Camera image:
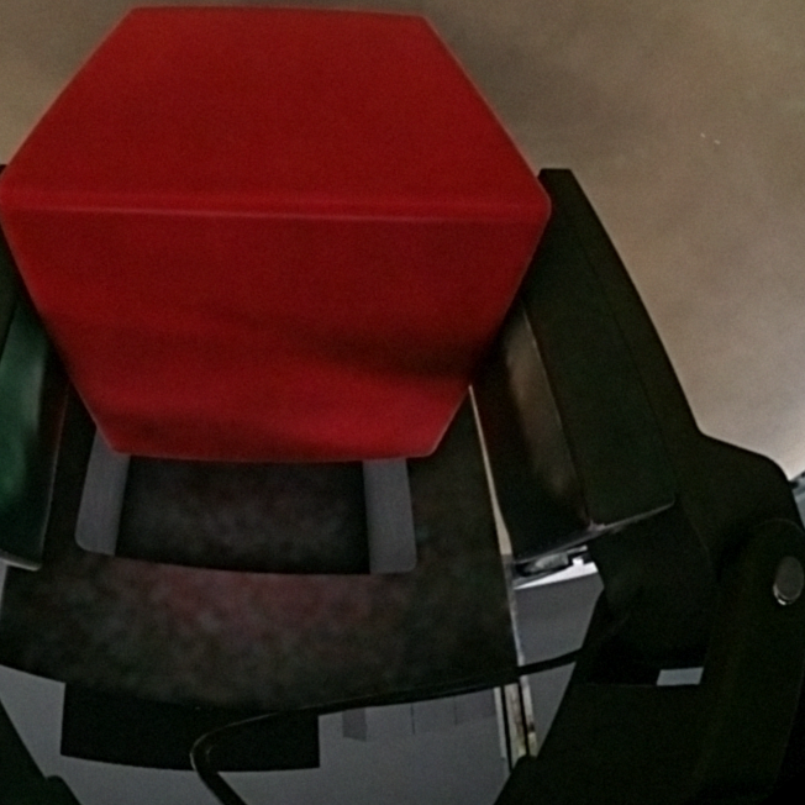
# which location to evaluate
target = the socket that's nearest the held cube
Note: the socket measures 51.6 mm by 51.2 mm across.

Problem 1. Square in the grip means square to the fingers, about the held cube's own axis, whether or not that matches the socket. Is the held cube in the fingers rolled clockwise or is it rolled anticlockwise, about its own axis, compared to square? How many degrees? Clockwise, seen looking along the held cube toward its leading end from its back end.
clockwise, 1°
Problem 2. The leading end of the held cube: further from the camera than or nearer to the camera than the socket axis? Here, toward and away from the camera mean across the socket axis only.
further
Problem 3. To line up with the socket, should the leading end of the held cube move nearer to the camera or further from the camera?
nearer
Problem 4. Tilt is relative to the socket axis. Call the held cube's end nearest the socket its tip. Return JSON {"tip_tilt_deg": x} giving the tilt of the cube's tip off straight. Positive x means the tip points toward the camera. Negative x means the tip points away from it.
{"tip_tilt_deg": 2}
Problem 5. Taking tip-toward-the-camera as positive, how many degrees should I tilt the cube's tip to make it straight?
-2 degrees
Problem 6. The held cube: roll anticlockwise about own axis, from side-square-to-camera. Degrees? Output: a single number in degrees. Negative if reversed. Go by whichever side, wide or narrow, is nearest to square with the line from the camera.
-1
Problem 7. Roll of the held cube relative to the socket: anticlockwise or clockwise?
anticlockwise
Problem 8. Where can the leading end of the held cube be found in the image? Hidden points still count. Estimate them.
(271, 337)
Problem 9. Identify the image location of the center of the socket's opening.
(252, 421)
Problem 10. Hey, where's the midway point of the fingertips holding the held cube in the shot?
(271, 190)
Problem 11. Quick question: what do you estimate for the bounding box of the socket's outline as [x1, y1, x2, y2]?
[72, 287, 417, 570]
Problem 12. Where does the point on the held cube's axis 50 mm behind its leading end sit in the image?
(274, 64)
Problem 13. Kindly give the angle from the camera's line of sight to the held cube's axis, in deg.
37°
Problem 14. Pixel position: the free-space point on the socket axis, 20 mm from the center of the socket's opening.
(259, 359)
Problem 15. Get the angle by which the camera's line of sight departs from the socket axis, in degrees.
25°
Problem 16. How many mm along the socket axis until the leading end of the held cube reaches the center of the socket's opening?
4.9 mm
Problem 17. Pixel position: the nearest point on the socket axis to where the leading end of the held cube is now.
(254, 408)
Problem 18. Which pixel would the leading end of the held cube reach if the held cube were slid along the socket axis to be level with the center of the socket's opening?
(269, 351)
